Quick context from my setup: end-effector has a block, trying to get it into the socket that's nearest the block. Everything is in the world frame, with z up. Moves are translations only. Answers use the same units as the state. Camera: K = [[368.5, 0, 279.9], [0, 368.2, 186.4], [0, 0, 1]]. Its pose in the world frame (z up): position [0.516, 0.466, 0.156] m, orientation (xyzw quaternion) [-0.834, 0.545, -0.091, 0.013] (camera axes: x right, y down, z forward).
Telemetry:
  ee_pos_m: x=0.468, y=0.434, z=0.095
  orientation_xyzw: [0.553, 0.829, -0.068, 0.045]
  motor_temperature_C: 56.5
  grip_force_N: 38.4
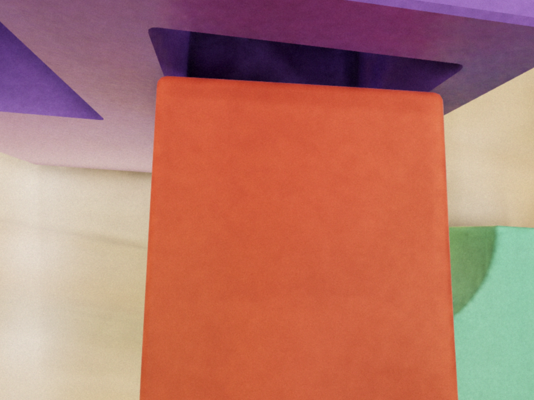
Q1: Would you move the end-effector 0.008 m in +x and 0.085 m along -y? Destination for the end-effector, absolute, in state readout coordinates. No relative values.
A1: x=0.476, y=0.349, z=0.095
